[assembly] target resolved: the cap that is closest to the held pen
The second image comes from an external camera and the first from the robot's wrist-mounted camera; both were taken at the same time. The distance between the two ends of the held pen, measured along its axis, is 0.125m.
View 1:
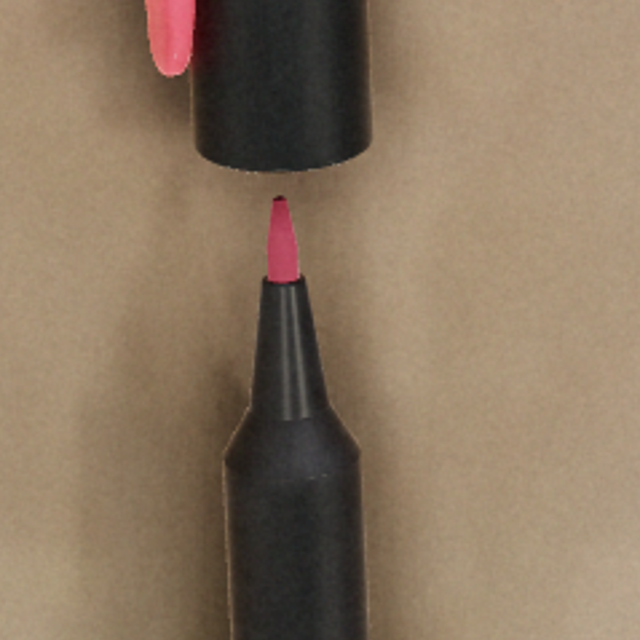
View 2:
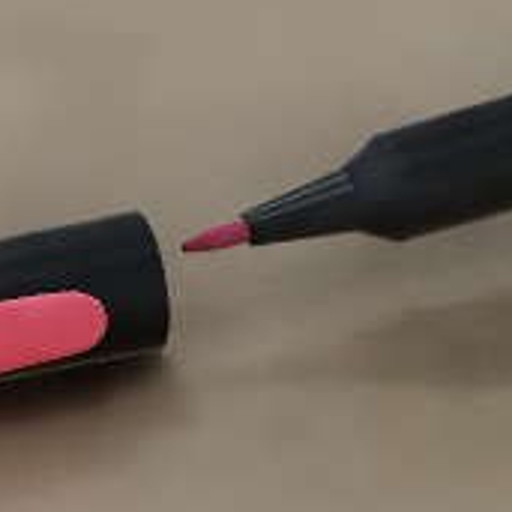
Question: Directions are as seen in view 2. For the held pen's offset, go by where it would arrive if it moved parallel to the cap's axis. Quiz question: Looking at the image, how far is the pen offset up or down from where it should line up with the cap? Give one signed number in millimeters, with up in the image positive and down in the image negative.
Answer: +2 mm
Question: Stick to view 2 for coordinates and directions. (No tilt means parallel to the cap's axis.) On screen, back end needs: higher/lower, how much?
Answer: Lower, 5°
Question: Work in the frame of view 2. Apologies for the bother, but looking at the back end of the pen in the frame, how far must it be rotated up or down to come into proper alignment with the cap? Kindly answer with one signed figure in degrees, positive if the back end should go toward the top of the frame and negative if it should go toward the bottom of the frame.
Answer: -5°
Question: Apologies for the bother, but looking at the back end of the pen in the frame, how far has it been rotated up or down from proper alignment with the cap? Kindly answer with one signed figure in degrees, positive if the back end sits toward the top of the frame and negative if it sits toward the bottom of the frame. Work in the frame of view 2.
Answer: +5°
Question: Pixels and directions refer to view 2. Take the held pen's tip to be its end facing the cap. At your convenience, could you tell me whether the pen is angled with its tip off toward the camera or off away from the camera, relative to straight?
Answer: Away
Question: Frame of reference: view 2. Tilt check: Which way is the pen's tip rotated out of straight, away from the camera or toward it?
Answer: The tip is rotated 3° away from the camera.
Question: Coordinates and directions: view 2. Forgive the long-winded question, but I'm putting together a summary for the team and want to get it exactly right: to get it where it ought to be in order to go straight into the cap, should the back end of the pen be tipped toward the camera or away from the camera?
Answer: Away
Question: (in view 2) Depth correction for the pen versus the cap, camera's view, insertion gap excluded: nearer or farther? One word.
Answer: farther
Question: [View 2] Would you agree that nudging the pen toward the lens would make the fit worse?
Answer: Yes
